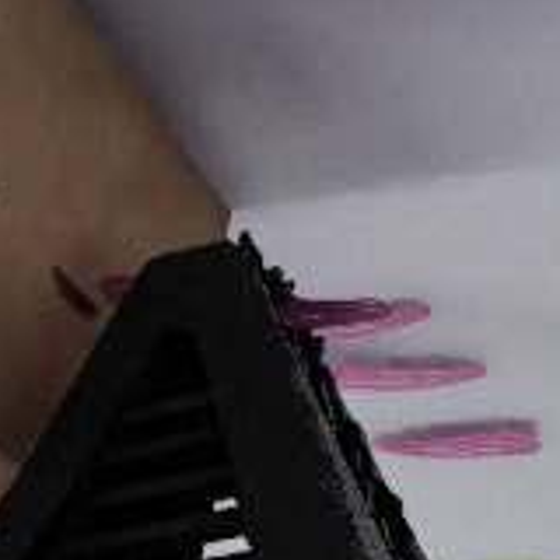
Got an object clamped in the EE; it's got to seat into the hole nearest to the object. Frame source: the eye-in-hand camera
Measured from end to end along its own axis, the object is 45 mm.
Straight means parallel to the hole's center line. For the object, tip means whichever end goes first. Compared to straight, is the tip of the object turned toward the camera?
No

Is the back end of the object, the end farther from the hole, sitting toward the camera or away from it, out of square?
Toward the camera

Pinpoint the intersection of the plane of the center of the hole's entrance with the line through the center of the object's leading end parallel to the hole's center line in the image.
[82, 298]

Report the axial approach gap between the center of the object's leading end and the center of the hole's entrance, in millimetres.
3.9 mm

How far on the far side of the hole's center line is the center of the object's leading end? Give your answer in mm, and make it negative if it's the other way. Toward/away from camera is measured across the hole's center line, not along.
+1.9

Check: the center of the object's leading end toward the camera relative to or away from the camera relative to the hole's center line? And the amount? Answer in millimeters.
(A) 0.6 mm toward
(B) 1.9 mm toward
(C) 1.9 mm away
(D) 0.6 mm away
C

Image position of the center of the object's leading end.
[104, 296]

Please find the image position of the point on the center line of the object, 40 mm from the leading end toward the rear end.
[353, 316]

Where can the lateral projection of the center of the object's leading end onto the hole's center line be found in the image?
[97, 294]

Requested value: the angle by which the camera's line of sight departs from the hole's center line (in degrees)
57°

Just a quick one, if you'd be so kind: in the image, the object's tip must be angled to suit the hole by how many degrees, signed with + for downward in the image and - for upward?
+7°

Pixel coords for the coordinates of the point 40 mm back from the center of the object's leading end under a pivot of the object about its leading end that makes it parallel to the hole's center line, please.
[360, 274]

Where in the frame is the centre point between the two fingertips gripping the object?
[218, 273]

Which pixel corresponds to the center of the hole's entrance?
[75, 296]
